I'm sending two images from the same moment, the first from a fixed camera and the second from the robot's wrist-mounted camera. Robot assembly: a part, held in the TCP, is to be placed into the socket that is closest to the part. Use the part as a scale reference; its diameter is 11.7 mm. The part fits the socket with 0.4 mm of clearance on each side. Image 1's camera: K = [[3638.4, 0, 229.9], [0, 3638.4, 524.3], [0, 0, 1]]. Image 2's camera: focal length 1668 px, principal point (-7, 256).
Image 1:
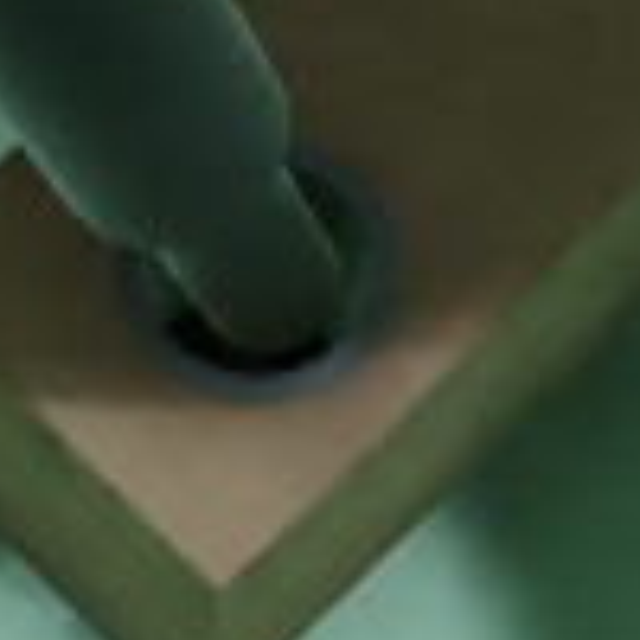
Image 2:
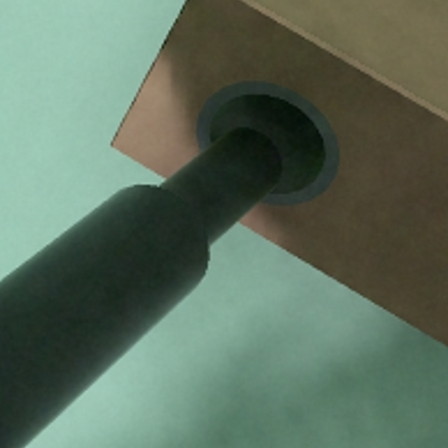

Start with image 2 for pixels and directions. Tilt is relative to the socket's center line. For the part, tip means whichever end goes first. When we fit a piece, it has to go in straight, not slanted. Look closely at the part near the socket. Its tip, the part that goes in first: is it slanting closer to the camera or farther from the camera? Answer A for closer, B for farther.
B

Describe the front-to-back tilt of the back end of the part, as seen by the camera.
Leaning toward the camera

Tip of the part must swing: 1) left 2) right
1

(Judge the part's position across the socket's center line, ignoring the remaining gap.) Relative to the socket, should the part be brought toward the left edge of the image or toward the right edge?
It should be brought toward the right edge.

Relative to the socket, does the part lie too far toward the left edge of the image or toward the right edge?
It lies too far toward the left edge.

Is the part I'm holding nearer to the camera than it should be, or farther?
It's farther than it should be.

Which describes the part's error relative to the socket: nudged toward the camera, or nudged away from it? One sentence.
It's nudged away from the camera.

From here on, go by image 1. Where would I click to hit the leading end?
(274, 288)

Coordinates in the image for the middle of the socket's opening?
(256, 265)

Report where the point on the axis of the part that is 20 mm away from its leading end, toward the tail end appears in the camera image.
(186, 159)

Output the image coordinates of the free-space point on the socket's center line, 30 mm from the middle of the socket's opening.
(281, 54)

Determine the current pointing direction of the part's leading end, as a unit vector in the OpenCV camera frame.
[0.22, 0.25, 0.94]

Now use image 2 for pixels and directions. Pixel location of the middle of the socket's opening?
(266, 144)

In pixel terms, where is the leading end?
(250, 160)

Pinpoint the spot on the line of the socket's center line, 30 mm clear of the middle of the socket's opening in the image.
(162, 326)

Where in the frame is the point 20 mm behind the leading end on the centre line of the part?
(167, 229)

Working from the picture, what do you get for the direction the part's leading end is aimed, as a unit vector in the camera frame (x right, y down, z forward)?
[0.52, -0.38, 0.77]

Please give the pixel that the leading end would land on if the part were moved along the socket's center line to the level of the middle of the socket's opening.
(254, 153)

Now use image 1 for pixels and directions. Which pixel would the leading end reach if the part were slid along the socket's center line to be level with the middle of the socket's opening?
(273, 296)

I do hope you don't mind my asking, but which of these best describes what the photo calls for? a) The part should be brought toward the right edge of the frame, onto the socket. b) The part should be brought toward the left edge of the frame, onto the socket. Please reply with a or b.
b

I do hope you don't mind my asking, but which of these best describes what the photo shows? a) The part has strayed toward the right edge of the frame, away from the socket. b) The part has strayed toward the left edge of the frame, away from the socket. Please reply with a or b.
a
